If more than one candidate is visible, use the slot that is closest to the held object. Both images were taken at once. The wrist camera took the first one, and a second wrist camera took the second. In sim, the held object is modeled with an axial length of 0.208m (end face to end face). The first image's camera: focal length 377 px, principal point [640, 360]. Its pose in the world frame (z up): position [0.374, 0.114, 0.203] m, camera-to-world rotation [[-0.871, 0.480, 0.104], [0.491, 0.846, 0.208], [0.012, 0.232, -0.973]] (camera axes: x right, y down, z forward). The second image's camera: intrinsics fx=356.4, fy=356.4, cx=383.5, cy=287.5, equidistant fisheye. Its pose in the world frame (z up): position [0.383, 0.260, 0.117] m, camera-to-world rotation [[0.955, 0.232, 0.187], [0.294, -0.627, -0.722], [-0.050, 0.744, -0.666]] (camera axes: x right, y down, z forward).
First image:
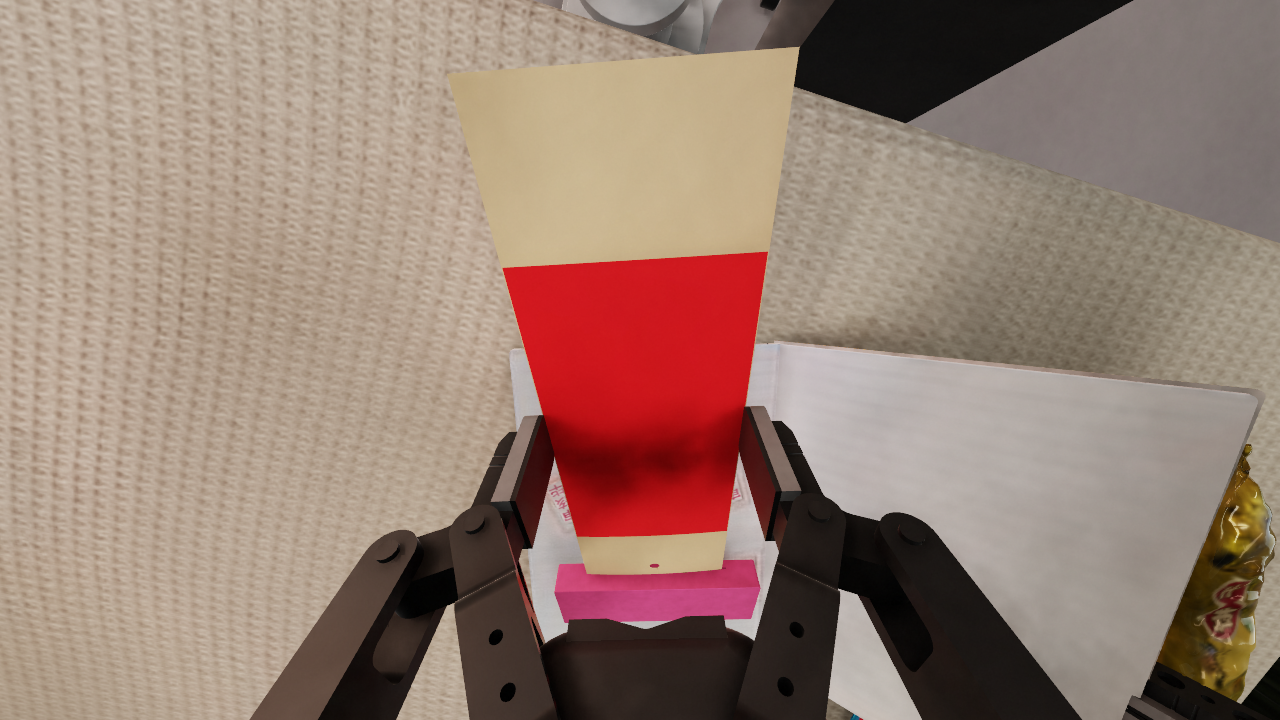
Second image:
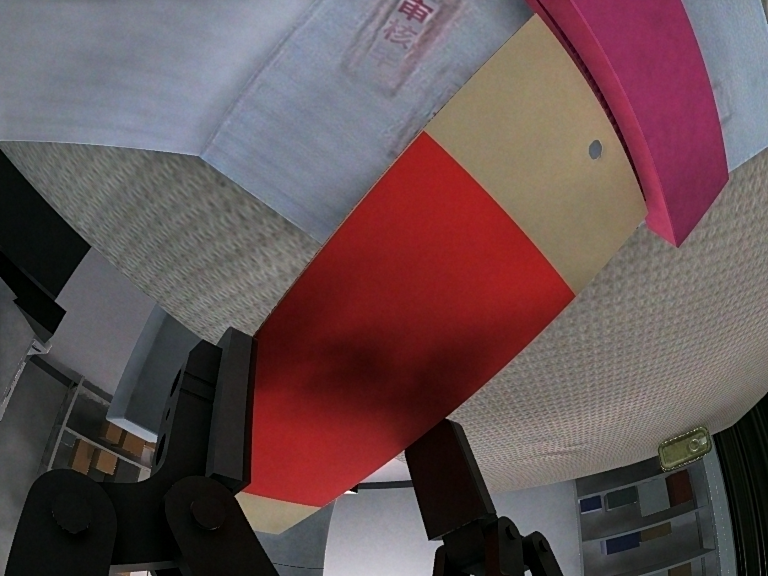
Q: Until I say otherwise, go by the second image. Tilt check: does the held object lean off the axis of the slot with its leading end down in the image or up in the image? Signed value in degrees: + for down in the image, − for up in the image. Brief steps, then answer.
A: Leading end at [612, 129]
50 mm back along its center line: [483, 272]
If it were straight, that would be at [479, 269]
The difference has a component of 4.8 px down in the image
At about 4.17 px/mm, that's 4.8 / 4.17 = 1.2 mm
Its back end leans asin(1.2 / 50) = 1° that way, so its leading end points up in the image
Answer: -1
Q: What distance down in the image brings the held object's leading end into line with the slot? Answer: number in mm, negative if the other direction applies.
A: -3.2
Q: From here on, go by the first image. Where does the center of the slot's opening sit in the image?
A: [658, 571]
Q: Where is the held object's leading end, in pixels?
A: [654, 572]
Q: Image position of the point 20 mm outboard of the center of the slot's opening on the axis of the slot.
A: [658, 550]
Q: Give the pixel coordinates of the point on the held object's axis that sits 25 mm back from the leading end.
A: [652, 547]
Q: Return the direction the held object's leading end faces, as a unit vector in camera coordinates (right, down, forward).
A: [0.05, 0.81, 0.58]
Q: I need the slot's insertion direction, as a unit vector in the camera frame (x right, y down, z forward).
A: [0.03, 0.82, 0.57]
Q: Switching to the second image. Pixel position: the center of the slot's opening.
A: [609, 113]
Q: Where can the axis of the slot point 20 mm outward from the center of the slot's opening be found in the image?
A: [562, 164]
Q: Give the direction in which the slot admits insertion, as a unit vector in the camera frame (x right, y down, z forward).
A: [0.67, -0.69, -0.28]
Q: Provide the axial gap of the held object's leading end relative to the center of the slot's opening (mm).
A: 2.7
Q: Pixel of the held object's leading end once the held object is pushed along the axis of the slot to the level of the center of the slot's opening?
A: [618, 122]
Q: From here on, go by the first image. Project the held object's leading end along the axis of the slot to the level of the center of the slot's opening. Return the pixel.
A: [654, 575]
